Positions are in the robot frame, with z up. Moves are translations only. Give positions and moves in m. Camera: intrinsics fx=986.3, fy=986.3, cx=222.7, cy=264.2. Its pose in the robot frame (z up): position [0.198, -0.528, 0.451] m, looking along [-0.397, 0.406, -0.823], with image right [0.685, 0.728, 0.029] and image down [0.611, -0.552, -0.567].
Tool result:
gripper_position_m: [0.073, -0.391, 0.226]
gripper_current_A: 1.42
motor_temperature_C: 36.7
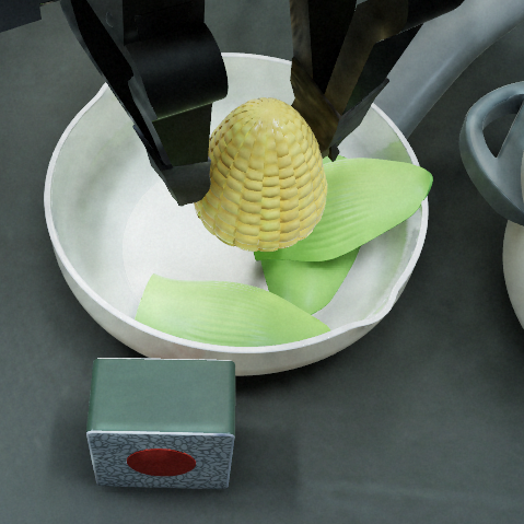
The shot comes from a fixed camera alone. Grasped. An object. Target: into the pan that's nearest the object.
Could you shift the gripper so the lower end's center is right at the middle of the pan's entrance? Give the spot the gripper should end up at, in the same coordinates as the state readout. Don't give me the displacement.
[0.062, -0.389, 0.219]
